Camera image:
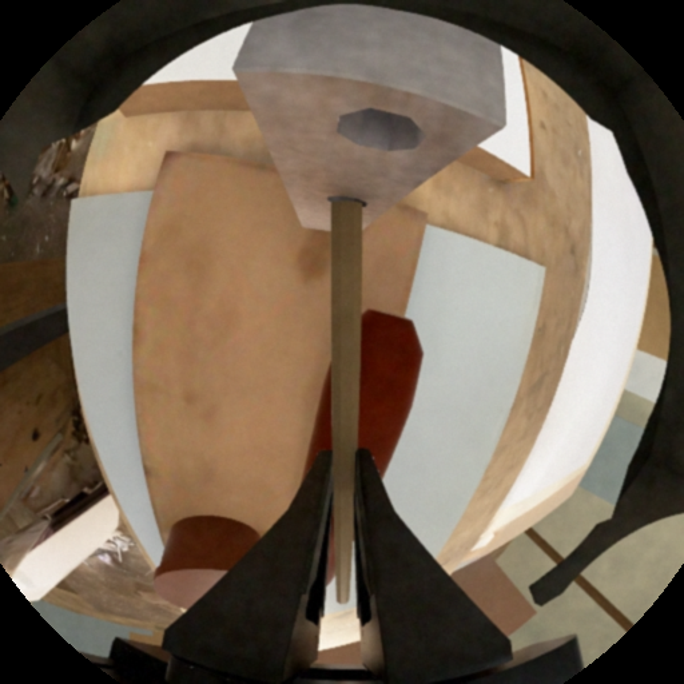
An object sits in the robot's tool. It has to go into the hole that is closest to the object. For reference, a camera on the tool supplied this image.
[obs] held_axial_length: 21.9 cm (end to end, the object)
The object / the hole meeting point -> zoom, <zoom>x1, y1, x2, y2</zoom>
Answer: <zoom>270, 170, 410, 310</zoom>
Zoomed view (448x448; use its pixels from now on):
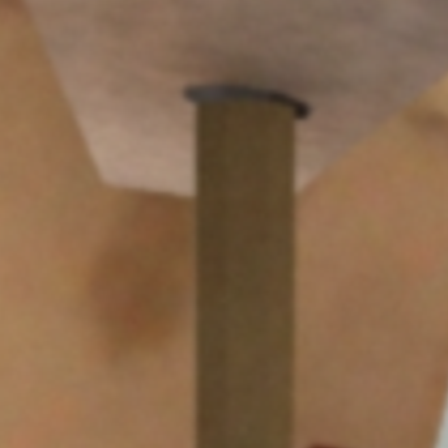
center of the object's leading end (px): [244, 110]
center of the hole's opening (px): [247, 103]
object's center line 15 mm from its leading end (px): [243, 276]
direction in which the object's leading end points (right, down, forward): [0.00, -0.96, -0.28]
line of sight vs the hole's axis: 76.2 degrees
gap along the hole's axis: 2.5 mm
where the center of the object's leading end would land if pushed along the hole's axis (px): [248, 84]
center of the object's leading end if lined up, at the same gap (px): [243, 127]
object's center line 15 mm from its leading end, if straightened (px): [217, 274]
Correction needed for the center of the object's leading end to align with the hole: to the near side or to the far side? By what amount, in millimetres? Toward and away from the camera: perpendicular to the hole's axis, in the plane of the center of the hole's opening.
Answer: 7.1 mm to the far side
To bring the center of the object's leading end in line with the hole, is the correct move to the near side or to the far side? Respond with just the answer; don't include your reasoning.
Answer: far side
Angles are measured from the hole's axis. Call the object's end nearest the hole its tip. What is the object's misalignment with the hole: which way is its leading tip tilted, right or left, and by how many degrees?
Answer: Left, 8.6 degrees
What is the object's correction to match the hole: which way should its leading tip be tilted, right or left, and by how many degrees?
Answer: Right, 8.6 degrees
